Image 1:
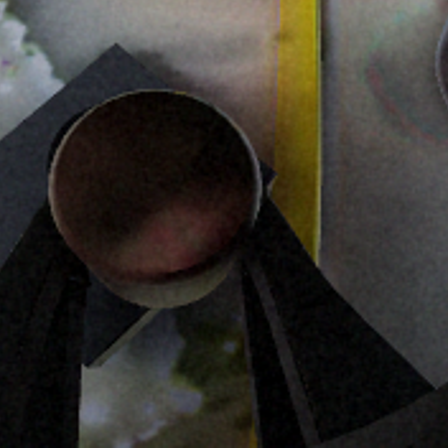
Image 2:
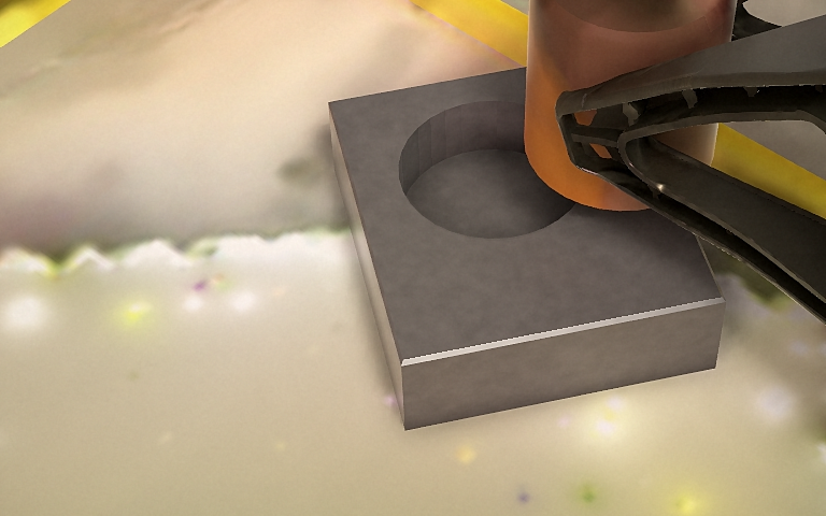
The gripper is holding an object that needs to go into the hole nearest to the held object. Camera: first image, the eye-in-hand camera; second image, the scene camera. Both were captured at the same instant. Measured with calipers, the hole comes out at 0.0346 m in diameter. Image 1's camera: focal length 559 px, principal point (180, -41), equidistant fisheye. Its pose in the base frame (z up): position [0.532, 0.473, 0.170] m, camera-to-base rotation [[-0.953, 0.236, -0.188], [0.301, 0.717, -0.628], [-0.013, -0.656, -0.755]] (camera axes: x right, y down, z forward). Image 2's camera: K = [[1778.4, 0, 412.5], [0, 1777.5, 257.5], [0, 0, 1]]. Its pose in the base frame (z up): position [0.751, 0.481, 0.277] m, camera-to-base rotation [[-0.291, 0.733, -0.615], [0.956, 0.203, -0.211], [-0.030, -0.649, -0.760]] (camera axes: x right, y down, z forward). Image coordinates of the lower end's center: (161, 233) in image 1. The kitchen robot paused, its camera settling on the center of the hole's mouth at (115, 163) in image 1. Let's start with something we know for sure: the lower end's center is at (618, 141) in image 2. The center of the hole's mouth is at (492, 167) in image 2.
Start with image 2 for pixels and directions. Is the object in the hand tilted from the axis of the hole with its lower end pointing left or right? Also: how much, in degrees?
0°

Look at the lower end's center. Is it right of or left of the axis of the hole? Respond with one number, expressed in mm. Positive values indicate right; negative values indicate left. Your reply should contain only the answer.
+22.5

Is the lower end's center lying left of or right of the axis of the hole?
Right
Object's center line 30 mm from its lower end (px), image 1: (155, 194)
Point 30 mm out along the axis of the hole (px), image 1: (98, 111)
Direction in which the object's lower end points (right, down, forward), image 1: [0.00, 0.66, 0.75]
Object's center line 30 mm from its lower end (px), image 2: (630, 14)
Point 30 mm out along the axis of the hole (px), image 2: (493, 46)
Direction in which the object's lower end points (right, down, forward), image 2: [0.02, 0.66, 0.75]
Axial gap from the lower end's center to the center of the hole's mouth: 7.4 mm
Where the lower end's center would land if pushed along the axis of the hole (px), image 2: (616, 169)
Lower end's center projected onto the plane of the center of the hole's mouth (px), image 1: (162, 240)

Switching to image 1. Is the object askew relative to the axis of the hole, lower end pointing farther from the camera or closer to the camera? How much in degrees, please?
0°

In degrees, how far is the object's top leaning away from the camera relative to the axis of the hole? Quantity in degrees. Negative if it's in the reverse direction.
0

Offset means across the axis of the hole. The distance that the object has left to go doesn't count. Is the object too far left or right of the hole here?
right
